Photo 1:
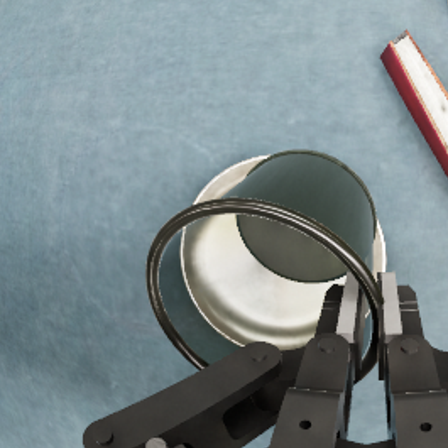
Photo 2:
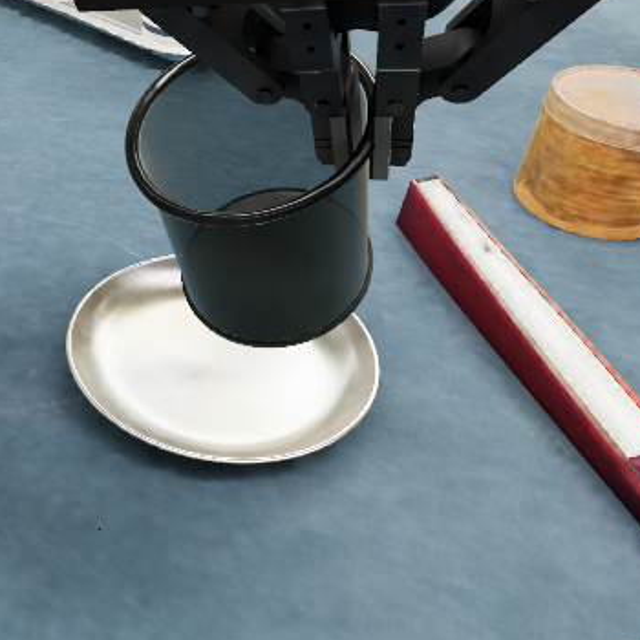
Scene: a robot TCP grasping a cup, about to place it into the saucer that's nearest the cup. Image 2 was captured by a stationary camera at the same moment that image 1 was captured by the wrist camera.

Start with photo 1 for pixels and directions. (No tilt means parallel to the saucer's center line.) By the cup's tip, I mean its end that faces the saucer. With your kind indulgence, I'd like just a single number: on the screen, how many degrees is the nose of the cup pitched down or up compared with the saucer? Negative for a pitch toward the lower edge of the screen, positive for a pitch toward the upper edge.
+23°
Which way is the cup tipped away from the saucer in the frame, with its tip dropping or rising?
rising
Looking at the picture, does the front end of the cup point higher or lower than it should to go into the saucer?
higher
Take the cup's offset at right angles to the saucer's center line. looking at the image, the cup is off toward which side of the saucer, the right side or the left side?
the right side
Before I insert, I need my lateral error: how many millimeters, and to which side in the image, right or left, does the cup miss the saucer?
15.4 mm, right
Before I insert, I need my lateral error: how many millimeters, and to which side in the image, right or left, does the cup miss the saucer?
15.4 mm, right
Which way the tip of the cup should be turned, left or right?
It should be turned to the left.
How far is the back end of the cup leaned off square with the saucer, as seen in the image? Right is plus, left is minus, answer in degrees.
-11°
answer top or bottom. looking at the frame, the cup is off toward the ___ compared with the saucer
top
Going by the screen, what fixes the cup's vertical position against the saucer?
Bring it lower
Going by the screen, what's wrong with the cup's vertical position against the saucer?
It's high
